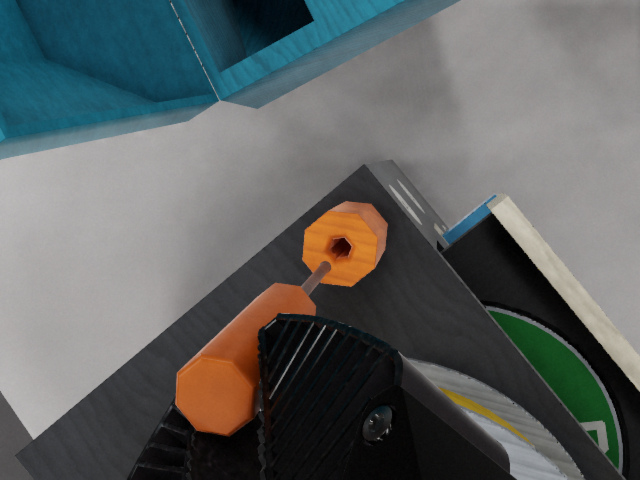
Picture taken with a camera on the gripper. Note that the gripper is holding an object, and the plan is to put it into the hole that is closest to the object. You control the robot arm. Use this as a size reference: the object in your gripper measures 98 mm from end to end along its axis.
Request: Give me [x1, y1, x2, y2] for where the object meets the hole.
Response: [290, 200, 400, 310]
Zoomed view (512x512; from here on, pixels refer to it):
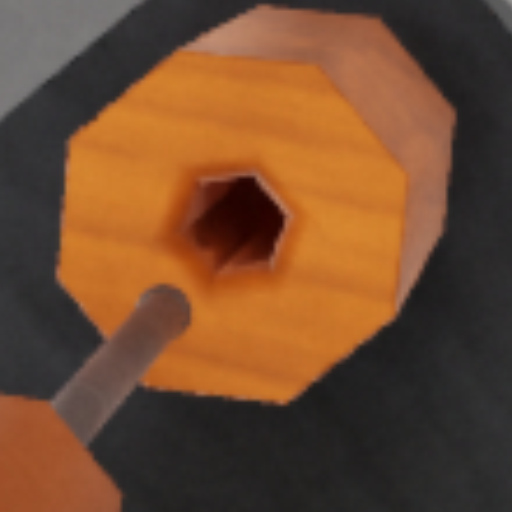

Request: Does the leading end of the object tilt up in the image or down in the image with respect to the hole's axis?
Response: Up

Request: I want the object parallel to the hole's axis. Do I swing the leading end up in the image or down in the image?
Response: Down

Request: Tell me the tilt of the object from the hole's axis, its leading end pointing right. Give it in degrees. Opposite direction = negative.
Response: 3

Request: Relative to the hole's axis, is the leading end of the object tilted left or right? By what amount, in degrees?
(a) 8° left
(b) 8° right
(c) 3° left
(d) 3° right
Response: d

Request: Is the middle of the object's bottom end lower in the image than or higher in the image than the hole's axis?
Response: Lower

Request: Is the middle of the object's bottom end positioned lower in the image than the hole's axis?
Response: Yes
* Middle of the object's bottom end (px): (169, 306)
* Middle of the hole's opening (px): (230, 227)
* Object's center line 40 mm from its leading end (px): (20, 480)
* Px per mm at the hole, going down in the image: 15.5
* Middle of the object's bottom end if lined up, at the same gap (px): (216, 241)
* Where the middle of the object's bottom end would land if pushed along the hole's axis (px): (184, 290)
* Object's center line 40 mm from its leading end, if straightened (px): (56, 421)
